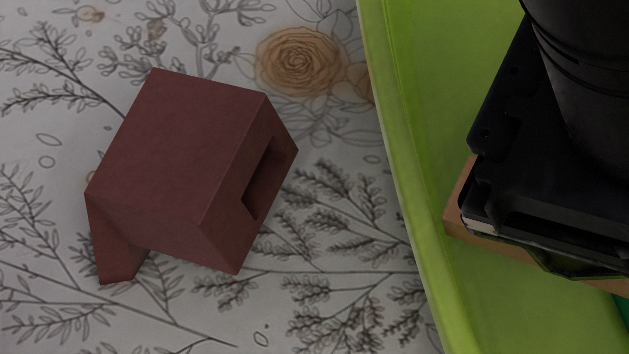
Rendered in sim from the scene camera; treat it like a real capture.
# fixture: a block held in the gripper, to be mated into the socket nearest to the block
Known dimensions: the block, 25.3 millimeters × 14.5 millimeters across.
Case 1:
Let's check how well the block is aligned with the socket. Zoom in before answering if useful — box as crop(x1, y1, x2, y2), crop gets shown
crop(150, 0, 490, 340)
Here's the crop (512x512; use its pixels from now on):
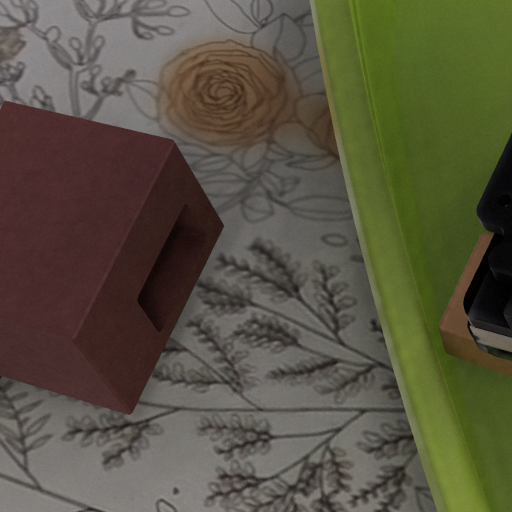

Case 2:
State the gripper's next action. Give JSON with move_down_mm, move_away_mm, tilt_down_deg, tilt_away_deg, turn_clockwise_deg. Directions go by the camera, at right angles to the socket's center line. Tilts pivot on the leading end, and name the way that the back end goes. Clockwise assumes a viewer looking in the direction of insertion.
{"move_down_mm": 11.2, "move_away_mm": -2.4, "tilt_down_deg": -4, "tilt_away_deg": -5, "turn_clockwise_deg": 1}

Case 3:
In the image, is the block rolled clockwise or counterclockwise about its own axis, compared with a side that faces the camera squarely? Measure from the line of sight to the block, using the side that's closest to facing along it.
Clockwise
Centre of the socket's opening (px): [172, 268]
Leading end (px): [462, 292]
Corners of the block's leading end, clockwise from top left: [481, 229], [488, 258], [444, 354], [435, 327]
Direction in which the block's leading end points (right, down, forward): [-0.88, -0.31, 0.36]
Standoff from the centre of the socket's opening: 71.0 mm
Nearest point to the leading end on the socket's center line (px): [446, 340]
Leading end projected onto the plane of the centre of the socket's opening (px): [189, 223]
